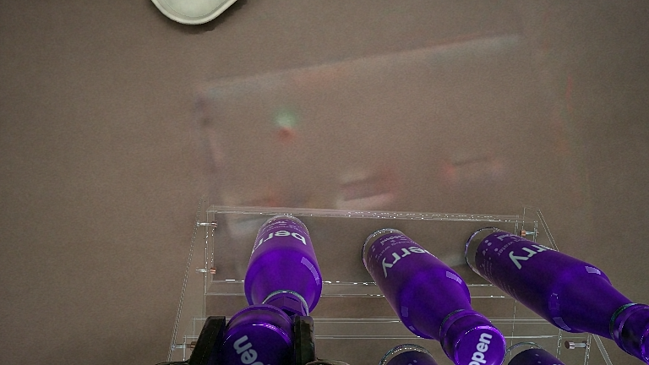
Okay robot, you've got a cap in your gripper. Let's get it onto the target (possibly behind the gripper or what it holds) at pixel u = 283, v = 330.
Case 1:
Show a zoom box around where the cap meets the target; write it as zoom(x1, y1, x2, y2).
zoom(160, 185, 340, 365)
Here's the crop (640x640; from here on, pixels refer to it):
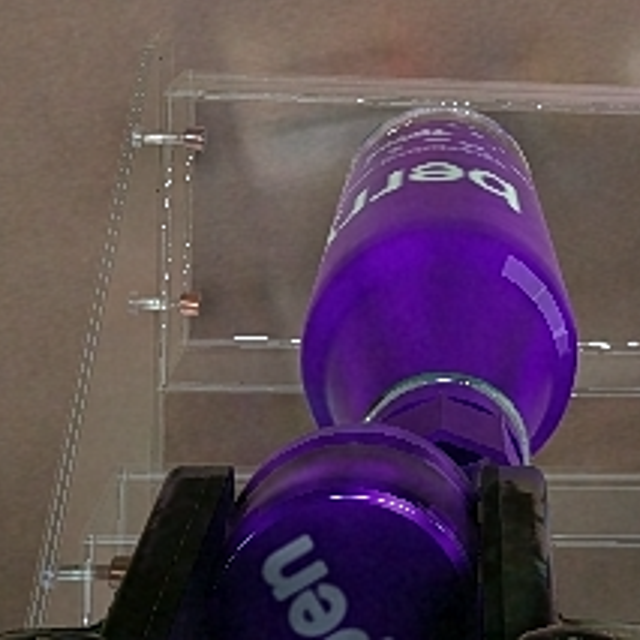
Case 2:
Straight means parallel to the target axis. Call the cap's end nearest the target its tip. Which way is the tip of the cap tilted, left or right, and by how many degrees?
Right, 2 degrees
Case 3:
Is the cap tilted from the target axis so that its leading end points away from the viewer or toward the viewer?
away
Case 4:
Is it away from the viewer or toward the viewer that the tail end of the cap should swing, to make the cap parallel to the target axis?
away
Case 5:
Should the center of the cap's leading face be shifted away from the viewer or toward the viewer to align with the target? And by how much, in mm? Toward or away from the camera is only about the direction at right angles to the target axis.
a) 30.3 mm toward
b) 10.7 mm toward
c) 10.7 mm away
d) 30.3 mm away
c
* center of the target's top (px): [441, 517]
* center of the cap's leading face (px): [358, 554]
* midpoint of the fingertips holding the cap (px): [358, 555]
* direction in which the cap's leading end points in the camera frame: [-0.07, -0.01, 1.00]
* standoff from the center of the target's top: 31.8 mm
